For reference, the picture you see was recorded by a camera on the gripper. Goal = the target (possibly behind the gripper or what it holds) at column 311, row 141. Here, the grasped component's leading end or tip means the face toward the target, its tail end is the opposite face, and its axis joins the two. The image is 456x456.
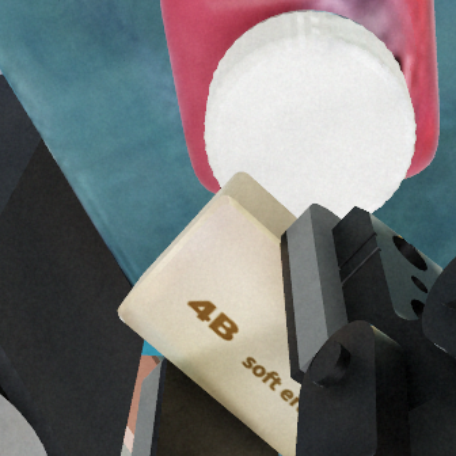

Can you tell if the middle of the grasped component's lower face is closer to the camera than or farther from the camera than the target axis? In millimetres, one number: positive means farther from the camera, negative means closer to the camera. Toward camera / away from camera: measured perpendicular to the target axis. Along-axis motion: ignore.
+14.5

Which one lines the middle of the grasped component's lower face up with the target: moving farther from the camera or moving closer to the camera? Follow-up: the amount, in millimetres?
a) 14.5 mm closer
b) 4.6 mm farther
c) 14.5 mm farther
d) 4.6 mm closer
a

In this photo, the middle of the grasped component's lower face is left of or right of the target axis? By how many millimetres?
left, 5.2 mm

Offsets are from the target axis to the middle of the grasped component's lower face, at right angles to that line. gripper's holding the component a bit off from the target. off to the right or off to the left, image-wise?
to the left

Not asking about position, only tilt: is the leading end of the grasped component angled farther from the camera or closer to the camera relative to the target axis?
farther

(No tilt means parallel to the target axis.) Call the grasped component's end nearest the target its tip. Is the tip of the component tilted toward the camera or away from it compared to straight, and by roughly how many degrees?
Away from the camera, 8°

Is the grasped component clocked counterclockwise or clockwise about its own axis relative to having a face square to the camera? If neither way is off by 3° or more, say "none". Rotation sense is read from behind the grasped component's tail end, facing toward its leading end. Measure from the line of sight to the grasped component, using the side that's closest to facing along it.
clockwise

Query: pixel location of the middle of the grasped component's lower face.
(288, 315)

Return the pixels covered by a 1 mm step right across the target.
5.4

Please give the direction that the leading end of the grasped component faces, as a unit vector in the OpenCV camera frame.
[0.10, -0.37, 0.92]

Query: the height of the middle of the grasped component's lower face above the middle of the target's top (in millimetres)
36.8 mm

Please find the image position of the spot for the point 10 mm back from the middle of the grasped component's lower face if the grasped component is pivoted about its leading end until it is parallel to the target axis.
(289, 351)

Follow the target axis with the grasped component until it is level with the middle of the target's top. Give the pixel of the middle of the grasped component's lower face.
(286, 212)
